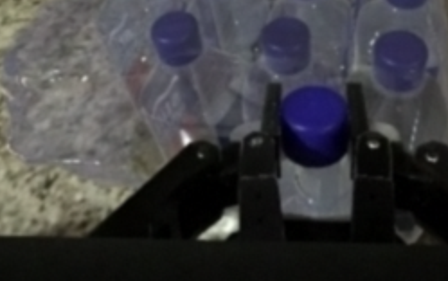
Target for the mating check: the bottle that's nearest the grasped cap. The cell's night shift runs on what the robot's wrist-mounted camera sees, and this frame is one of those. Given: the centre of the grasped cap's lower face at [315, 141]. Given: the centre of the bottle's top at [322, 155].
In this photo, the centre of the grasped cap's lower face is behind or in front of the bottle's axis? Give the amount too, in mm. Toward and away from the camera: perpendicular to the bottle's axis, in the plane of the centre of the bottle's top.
2 mm behind
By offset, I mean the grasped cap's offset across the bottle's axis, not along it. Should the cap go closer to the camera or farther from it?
Closer
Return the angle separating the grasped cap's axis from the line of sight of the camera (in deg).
46
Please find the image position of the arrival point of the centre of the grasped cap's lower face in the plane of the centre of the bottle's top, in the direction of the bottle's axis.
[315, 152]
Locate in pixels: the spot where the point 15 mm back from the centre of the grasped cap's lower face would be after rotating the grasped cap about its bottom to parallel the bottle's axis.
[314, 121]
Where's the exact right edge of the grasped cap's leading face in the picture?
[349, 140]
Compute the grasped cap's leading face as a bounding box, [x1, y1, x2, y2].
[281, 118, 349, 168]
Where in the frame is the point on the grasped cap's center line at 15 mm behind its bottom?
[313, 114]
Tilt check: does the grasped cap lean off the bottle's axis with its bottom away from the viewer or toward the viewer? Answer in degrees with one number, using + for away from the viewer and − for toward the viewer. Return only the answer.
-15
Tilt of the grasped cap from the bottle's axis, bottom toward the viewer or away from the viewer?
toward
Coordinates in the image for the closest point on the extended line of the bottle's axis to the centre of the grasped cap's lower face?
[321, 145]
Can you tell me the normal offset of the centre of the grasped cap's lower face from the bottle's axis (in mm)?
3
